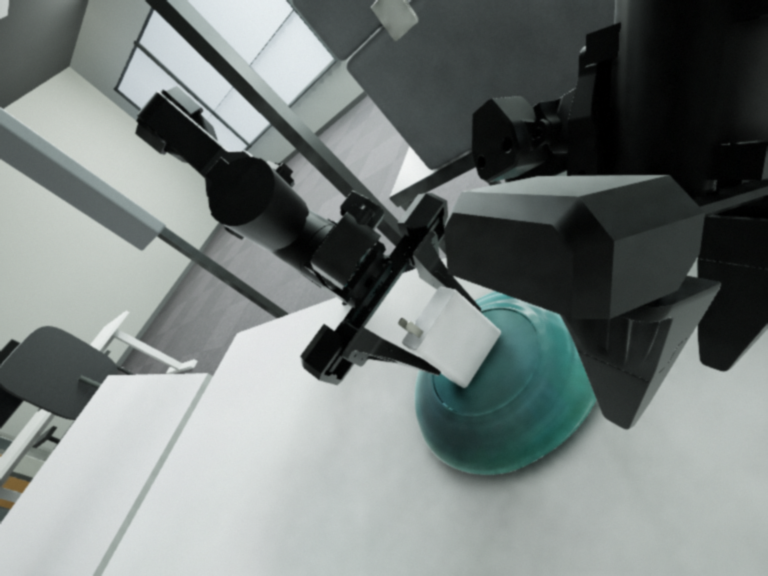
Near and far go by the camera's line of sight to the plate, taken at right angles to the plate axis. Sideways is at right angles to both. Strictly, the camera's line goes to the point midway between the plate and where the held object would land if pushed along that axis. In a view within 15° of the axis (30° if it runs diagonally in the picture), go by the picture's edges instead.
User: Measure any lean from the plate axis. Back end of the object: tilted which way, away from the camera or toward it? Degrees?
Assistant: Away from the camera, 5°
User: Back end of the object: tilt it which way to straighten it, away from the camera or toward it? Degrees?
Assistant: Toward the camera, 5°
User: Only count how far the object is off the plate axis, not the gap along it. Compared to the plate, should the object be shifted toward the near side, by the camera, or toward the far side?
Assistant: Toward the near side, 6 mm.
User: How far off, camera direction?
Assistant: 6 mm too far from the camera.
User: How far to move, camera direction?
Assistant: 6 mm toward the camera.
